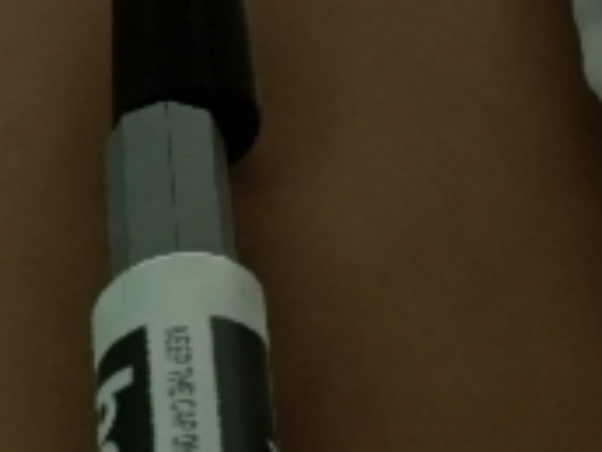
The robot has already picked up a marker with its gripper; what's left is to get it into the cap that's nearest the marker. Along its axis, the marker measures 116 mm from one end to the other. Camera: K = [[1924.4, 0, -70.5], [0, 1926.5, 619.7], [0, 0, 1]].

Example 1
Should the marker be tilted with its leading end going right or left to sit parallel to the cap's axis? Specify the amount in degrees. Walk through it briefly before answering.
Leading end at (164, 144)
30 mm back along its center line: (180, 348)
If it were straight, that would be at (177, 363)
The difference has a component of 3.9 px right
At about 9.43 px/mm, that's 3.9 / 9.43 = 0.4 mm
Its rear end leans asin(0.4 / 30) = 1° that way, so its leading end points left
So: right, 1 degree
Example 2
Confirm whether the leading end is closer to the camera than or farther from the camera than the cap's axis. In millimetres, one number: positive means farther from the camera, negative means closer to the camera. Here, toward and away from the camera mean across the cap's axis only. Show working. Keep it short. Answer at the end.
Leading end at (164, 144), cap at (186, 134)
Gap along the axis ≈ 4.2 mm
Pushed straight in, it lands at (162, 116)
Its miss has a component of 21.2 px closer to the camera
Scale that way ≈ 5.76 px/mm
Offset = 21.2 / 5.76 = 3.7 mm
So: -3.7
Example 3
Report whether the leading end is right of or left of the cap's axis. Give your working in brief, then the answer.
Leading end at (164, 144), cap at (186, 134)
Gap along the axis ≈ 4.2 mm
Pushed straight in, it lands at (162, 116)
Its miss has a component of 22.7 px left
Scale that way ≈ 8.69 px/mm
Offset = 22.7 / 8.69 = 2.6 mm
So: left
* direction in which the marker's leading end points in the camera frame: [0.01, -0.85, 0.53]
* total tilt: 5 degrees
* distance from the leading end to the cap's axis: 4.5 mm
